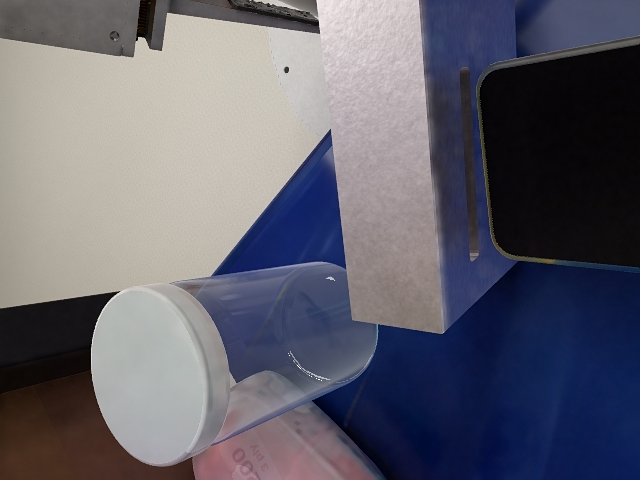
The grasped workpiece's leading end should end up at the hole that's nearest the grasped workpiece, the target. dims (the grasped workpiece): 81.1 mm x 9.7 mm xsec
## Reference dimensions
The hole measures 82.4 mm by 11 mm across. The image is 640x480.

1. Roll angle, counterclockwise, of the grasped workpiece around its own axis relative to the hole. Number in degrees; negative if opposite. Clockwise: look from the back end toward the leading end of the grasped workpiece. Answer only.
+1
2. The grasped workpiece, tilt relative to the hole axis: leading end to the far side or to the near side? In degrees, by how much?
14° to the far side
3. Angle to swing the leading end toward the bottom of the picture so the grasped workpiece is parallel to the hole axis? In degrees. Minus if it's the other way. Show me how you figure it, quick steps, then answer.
Leading end at [487, 164]
50 mm back along its center line: [608, 160]
If it were straight, that would be at [618, 161]
The difference has a component of 1.4 px toward the top of the picture
At about 2.77 px/mm, that's 1.4 / 2.77 = 0.5 mm
Its back end leans asin(0.5 / 50) = 1° that way, so its leading end points toward the bottom of the picture
=> -1
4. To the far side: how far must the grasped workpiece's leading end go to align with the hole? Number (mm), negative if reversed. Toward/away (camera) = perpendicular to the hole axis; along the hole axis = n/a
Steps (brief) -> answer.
Leading end at [487, 164], hole at [469, 167]
Gap along the axis ≈ 7.1 mm
Pushed straight in, it lands at [471, 164]
Its miss has a component of 1.7 px to the far side
Scale that way ≈ 0.88 px/mm
Offset = 1.7 / 0.88 = 1.9 mm
=> -1.9
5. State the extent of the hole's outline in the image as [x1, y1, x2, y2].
[460, 66, 478, 261]
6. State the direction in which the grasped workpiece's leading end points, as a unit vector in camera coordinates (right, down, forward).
[-0.64, -0.07, 0.76]
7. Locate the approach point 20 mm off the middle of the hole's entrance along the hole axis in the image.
[517, 166]
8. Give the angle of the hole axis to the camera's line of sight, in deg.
69
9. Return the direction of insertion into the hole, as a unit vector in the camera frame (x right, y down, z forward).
[-0.81, -0.05, 0.58]
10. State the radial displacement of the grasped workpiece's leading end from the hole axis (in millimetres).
2.2
